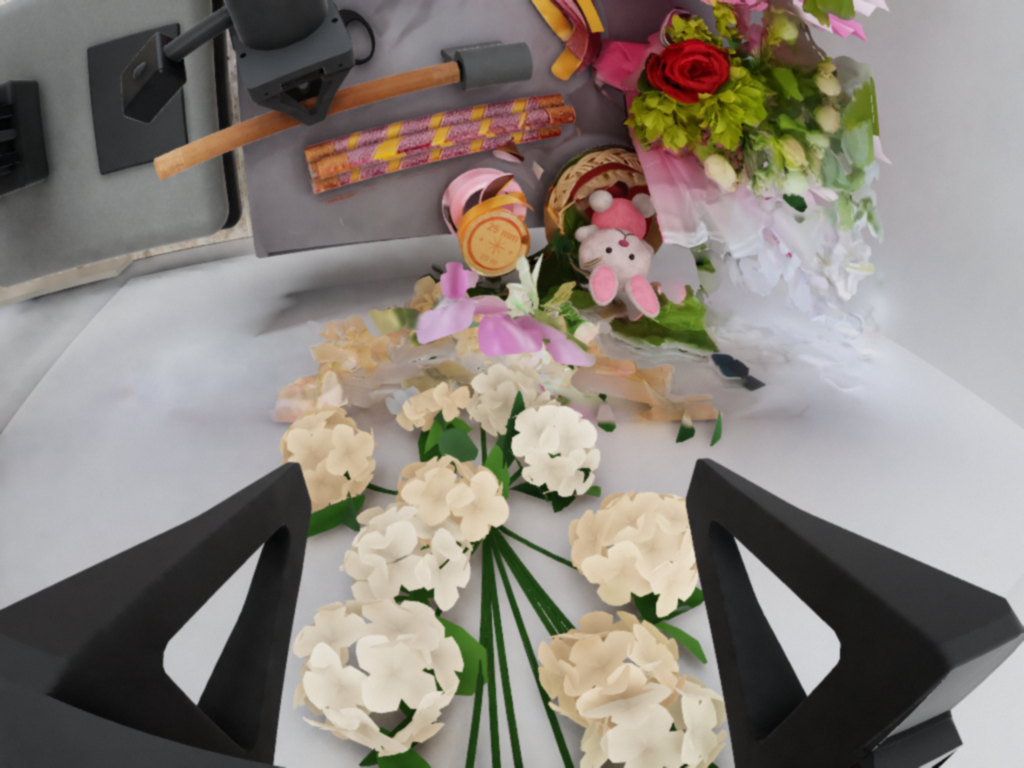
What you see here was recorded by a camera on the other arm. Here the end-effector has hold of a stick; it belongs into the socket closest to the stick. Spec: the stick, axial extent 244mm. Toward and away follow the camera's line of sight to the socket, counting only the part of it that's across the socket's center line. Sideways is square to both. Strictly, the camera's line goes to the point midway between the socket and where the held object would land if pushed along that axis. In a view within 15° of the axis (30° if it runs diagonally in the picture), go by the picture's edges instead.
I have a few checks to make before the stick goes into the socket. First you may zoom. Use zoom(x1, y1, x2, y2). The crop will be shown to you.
zoom(360, 10, 480, 130)
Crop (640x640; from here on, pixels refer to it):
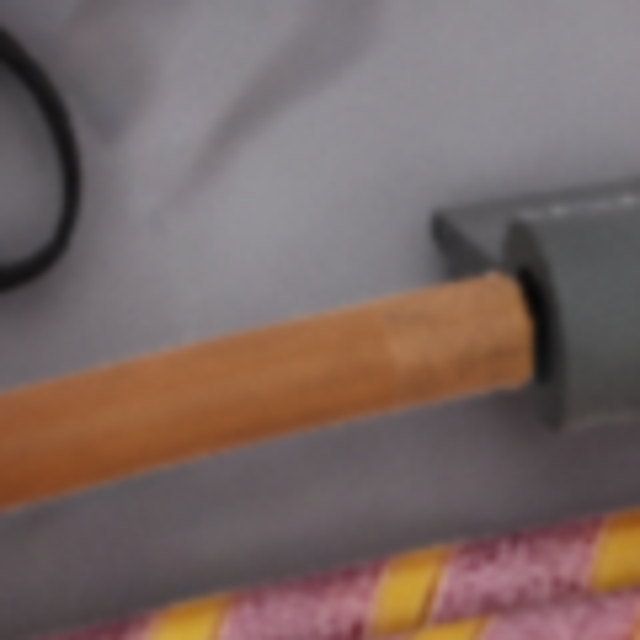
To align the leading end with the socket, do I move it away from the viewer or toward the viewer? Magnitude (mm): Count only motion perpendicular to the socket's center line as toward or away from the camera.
Can't tell exactly from this view: probably between 0.0 mm and 15.0 mm away. I'd look again from closer, or from another side.
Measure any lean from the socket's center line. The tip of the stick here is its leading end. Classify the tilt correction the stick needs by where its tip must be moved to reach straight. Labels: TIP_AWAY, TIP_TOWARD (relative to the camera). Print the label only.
TIP_TOWARD
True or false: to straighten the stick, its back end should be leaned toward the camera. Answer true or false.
false
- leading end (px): [514, 327]
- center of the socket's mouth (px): [533, 324]
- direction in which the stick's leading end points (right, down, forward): [0.88, -0.39, 0.27]
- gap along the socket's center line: 4.2 mm
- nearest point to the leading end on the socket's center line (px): [506, 329]
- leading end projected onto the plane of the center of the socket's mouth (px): [541, 322]
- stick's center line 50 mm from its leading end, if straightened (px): [190, 392]
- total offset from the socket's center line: 5.4 mm
